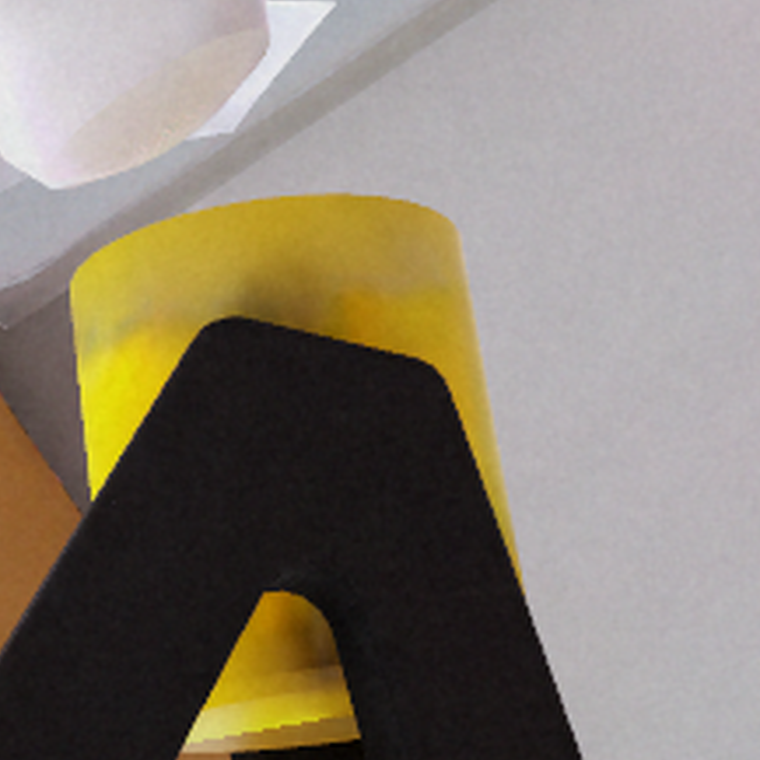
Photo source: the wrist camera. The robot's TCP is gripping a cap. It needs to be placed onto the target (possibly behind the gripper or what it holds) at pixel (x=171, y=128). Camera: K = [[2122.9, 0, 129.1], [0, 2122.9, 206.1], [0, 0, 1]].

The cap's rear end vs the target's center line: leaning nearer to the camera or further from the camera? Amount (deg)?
12° nearer

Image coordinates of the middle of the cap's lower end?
(265, 270)

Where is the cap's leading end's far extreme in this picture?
(286, 328)

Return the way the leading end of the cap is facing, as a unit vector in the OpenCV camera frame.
[-0.11, -0.92, 0.37]

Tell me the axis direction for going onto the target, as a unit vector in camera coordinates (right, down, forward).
[-0.54, -0.81, 0.22]
